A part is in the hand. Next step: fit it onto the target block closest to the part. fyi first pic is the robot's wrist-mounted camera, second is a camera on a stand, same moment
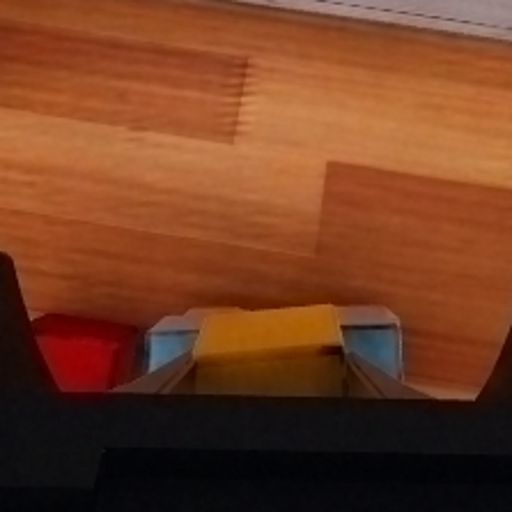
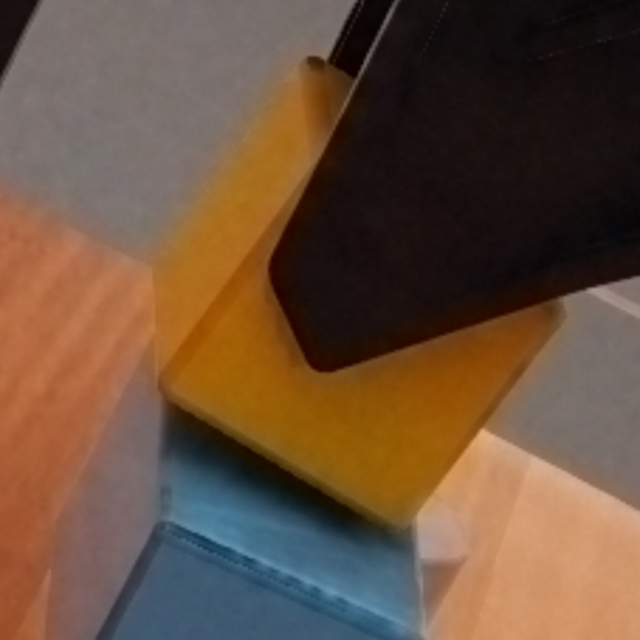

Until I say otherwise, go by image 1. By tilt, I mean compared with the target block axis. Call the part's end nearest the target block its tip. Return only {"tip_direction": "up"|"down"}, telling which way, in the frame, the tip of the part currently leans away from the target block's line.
{"tip_direction": "up"}
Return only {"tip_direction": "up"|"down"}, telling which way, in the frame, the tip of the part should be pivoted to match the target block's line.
{"tip_direction": "down"}
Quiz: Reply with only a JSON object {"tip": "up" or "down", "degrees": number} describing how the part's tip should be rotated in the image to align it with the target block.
{"tip": "down", "degrees": 8.2}
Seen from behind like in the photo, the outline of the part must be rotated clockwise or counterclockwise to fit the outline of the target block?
clockwise
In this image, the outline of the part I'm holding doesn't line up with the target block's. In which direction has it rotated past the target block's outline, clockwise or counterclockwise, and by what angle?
Counterclockwise, 3.3°.
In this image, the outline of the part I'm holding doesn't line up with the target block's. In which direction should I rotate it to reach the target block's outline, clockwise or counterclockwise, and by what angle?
Clockwise, 3.3°.
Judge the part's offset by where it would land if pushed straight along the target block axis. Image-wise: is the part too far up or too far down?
Too far up
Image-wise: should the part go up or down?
Down
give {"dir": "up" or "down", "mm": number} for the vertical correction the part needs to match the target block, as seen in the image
{"dir": "down", "mm": 5}
